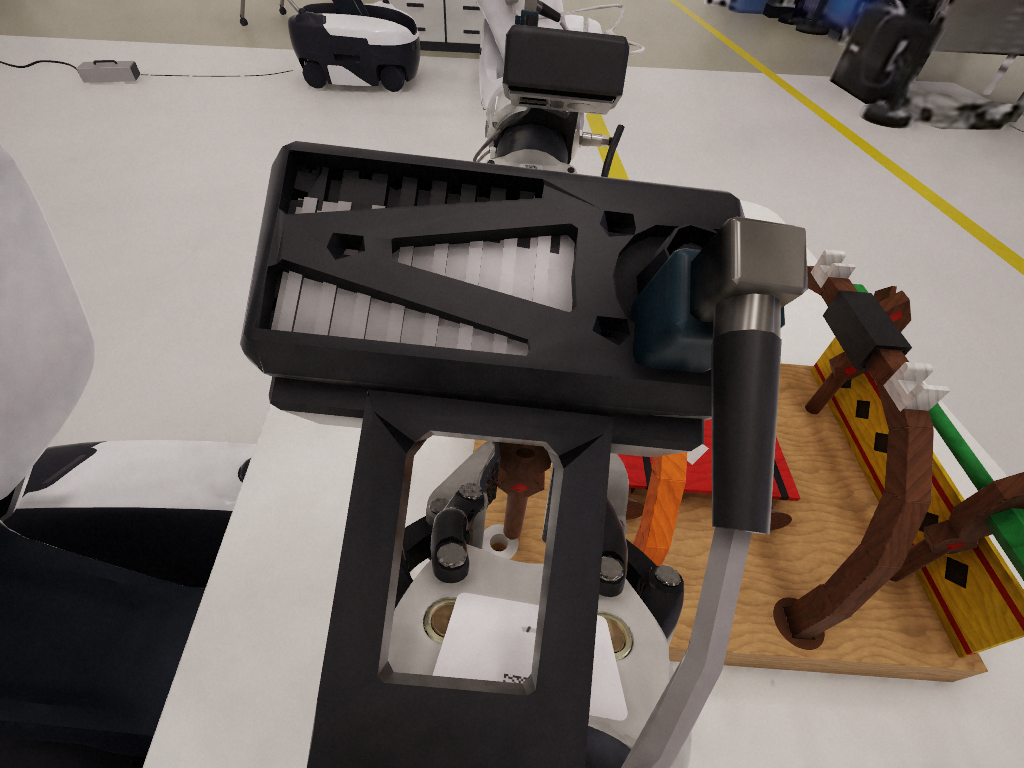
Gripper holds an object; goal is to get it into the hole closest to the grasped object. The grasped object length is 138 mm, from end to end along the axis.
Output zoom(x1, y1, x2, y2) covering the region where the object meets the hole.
zoom(460, 480, 560, 580)
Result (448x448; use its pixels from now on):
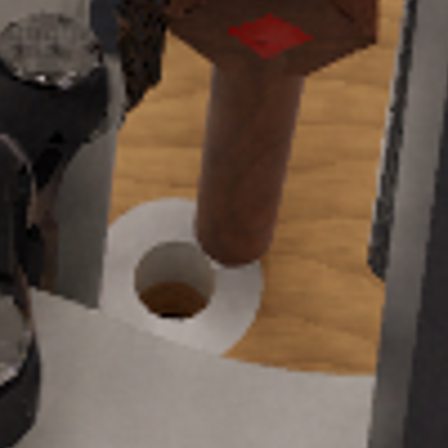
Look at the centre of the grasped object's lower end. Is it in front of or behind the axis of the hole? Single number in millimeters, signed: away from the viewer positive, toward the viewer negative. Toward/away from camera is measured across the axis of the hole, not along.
+4.6
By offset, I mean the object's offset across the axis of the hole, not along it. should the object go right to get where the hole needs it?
no
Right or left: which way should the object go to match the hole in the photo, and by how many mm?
Left, 7.1 mm
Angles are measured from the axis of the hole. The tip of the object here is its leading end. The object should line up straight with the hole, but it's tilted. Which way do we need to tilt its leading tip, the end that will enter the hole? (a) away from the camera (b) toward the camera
b
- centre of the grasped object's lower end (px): (232, 237)
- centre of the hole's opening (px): (175, 280)
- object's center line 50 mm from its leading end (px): (256, 84)
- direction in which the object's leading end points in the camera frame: [-0.06, 0.61, 0.79]
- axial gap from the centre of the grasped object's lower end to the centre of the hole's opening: 5.7 mm
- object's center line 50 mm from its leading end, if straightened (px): (258, 50)
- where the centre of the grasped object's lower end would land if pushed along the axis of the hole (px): (230, 255)
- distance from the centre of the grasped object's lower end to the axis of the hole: 8.5 mm
